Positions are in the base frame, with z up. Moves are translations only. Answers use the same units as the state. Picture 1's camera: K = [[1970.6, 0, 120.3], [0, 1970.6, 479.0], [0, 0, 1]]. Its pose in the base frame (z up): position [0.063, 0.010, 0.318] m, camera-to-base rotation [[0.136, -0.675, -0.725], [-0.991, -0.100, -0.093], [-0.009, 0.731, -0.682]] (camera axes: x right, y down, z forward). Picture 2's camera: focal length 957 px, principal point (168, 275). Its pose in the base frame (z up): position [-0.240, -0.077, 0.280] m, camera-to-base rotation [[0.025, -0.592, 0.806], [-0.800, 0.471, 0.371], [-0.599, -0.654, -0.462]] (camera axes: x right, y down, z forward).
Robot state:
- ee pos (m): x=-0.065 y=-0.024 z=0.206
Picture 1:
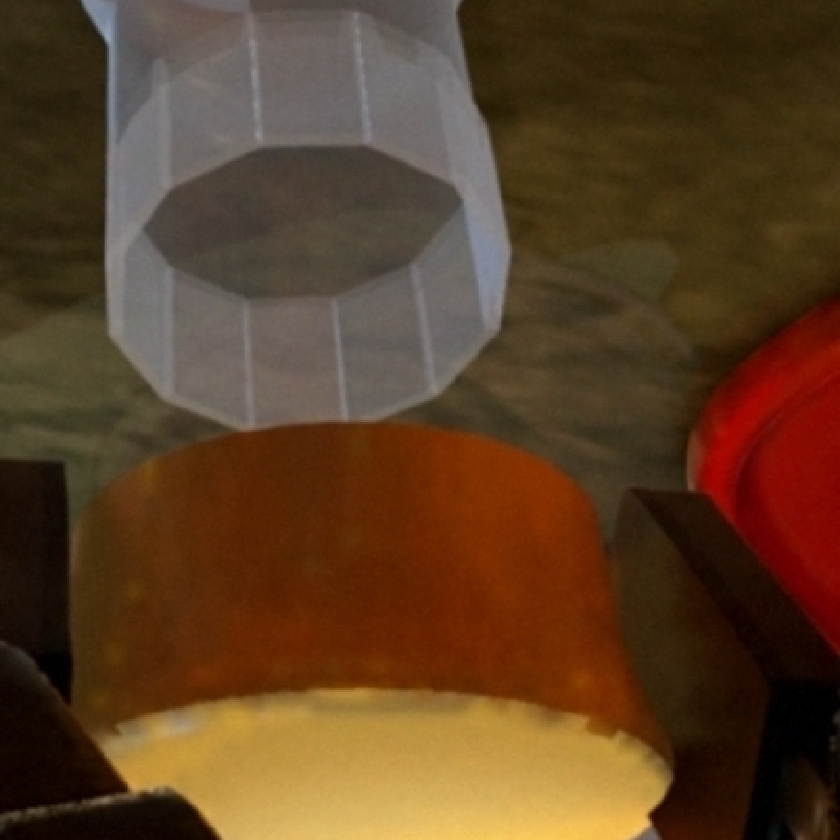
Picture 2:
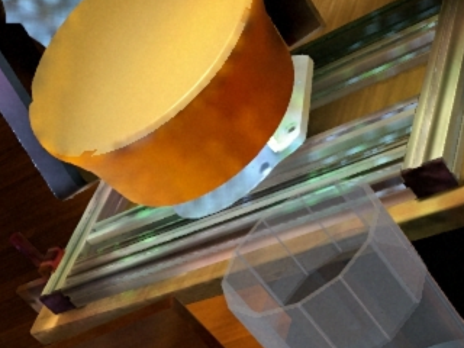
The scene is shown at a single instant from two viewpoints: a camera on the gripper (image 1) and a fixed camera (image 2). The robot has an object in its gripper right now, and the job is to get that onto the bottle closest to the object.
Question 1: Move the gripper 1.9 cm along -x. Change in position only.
x=-0.019 y=0.000 z=0.000
